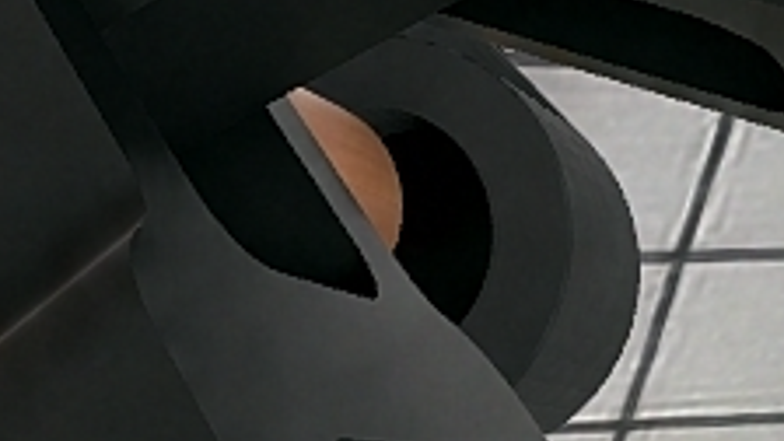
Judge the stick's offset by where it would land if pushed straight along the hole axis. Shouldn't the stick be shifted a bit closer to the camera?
Yes
